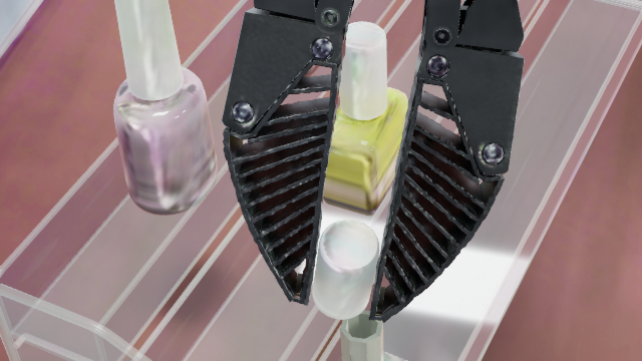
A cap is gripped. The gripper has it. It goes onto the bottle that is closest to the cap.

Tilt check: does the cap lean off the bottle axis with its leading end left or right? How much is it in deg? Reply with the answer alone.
Left, 6°
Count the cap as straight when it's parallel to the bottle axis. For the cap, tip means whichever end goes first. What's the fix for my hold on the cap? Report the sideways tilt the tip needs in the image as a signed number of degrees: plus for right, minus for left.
6°
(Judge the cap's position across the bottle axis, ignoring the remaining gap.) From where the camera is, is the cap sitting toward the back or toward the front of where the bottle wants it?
back
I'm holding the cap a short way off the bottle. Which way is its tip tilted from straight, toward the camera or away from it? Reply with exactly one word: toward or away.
away
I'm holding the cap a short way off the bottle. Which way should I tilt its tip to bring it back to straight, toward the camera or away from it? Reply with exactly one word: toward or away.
toward
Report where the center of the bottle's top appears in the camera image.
(361, 326)
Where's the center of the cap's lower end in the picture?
(341, 292)
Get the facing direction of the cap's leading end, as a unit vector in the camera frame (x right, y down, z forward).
[-0.06, 0.50, 0.86]
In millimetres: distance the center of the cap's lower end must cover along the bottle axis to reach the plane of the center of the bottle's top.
8.3 mm
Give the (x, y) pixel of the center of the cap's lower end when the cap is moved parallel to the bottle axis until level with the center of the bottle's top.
(342, 311)
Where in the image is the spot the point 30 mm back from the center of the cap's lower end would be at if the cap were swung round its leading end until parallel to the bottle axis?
(337, 218)
